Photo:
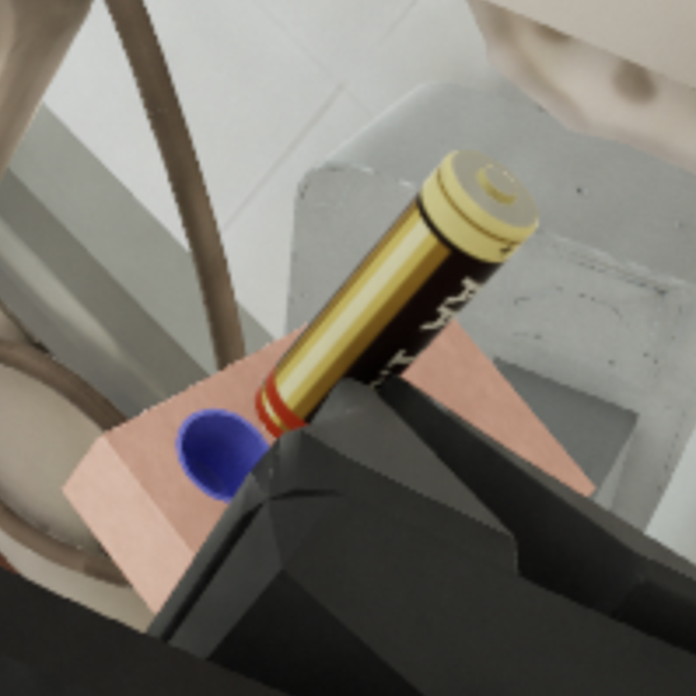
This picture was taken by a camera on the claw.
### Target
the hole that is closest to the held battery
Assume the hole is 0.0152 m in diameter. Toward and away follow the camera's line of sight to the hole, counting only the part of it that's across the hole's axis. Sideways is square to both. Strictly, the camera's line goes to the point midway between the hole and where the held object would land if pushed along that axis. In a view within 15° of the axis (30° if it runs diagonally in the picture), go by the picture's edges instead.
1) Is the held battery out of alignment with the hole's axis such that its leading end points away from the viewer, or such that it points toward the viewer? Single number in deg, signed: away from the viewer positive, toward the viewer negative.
-7

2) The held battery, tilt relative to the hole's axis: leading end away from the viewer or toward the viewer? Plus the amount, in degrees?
7 degrees toward

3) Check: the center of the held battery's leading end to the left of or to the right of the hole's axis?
Right

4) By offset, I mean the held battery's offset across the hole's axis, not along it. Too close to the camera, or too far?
Too close.

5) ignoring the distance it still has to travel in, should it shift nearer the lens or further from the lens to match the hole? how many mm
further from the lens, 4.1 mm

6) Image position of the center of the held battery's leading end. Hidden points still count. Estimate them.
(294,418)

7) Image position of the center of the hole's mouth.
(225,455)

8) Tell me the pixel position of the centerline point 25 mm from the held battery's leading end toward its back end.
(389,309)

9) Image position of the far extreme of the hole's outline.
(250,428)

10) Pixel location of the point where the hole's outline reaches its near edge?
(199,483)

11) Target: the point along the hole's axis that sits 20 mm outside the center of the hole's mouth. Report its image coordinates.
(282,391)

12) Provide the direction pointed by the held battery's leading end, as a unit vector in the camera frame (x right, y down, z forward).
[-0.53, 0.65, 0.55]

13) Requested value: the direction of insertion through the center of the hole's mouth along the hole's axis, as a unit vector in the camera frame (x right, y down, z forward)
[-0.49, 0.58, 0.65]

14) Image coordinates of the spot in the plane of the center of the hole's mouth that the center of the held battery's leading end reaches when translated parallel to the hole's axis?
(230,486)

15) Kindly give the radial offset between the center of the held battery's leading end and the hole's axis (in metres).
0.0057
